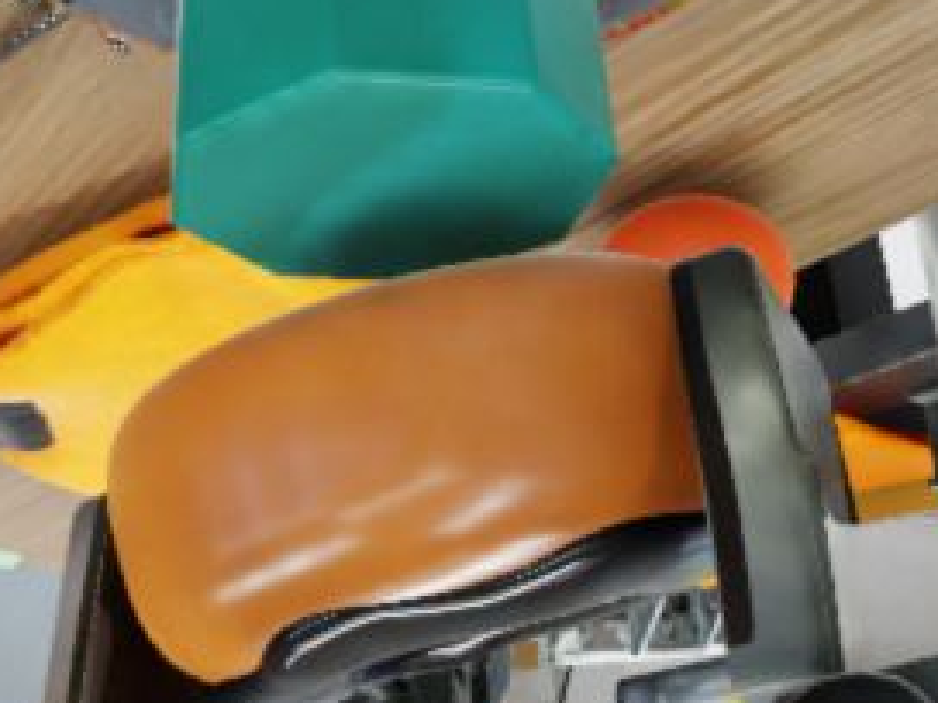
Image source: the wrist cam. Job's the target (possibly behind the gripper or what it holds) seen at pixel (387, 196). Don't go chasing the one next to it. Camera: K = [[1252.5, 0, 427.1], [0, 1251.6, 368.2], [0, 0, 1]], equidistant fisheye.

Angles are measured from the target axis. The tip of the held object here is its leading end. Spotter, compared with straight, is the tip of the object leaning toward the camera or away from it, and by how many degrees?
Toward the camera, 4°

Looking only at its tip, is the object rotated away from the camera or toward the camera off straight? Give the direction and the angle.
Toward the camera, 4°

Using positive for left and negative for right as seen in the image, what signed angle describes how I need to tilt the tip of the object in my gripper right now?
-11°

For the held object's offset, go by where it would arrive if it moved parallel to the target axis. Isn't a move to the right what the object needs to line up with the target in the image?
No

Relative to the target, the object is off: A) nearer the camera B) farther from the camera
B

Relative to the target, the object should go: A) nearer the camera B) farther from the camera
A

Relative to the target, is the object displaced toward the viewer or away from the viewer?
Away from the viewer
